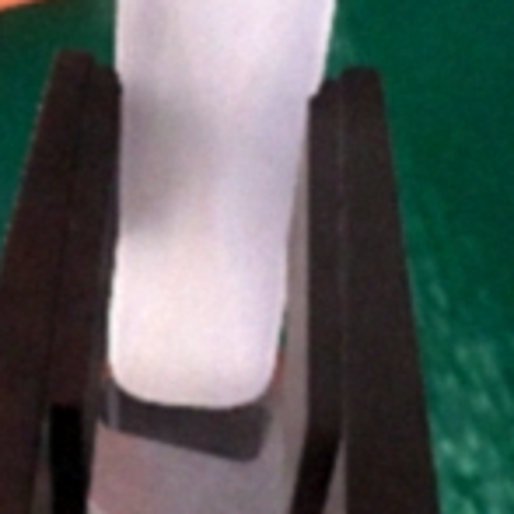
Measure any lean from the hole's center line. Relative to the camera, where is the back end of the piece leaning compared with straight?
Away from the camera
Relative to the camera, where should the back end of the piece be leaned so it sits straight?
Toward the camera
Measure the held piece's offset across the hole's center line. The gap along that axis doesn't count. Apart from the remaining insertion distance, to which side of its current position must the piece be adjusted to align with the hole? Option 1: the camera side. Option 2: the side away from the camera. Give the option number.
1
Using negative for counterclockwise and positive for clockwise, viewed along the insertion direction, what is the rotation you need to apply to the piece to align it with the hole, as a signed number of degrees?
+11°
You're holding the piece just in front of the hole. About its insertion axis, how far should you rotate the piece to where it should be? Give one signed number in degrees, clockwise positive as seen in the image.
+11°
